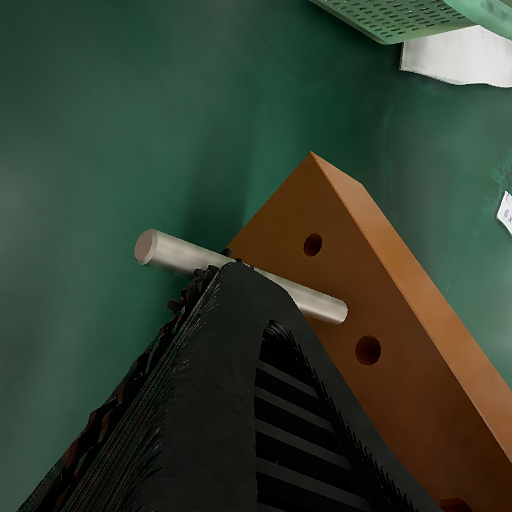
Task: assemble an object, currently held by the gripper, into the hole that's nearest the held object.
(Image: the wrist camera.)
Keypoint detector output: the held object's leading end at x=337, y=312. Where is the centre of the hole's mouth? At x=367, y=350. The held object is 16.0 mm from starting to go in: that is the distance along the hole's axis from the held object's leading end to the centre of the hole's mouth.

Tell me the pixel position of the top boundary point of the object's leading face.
x=341, y=300
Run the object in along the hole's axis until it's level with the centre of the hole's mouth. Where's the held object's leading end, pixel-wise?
x=375, y=325
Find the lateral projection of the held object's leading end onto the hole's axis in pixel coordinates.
x=329, y=340
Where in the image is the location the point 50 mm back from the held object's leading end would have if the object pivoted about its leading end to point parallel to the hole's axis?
x=157, y=252
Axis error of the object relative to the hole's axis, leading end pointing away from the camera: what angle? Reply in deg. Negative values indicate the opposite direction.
+4
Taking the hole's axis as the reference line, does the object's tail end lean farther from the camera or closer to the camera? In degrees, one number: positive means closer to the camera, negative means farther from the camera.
+4
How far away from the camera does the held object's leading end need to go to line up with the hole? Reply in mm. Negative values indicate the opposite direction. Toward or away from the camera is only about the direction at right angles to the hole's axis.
+0.4
